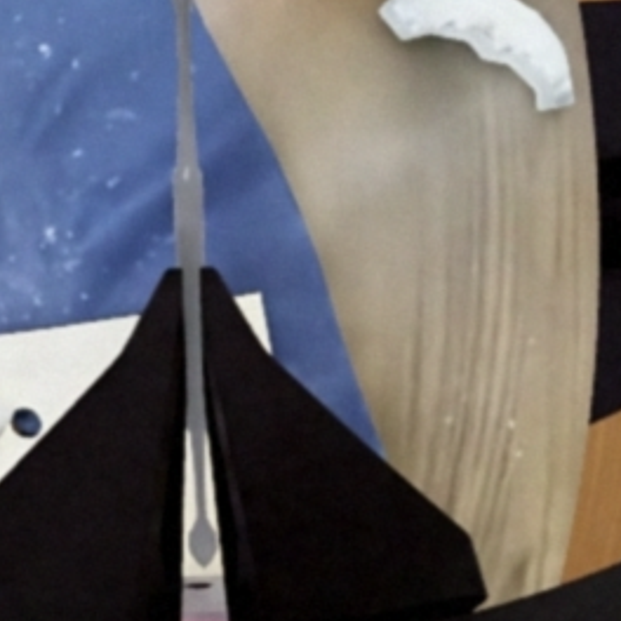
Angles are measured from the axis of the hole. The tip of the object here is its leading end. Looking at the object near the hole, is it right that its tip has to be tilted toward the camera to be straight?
No
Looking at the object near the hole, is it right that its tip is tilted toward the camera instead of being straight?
Yes
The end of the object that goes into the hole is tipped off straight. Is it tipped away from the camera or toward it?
toward
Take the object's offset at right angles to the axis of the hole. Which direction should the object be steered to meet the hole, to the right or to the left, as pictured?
It should be steered to the left.
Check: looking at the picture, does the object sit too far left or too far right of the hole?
Too far right
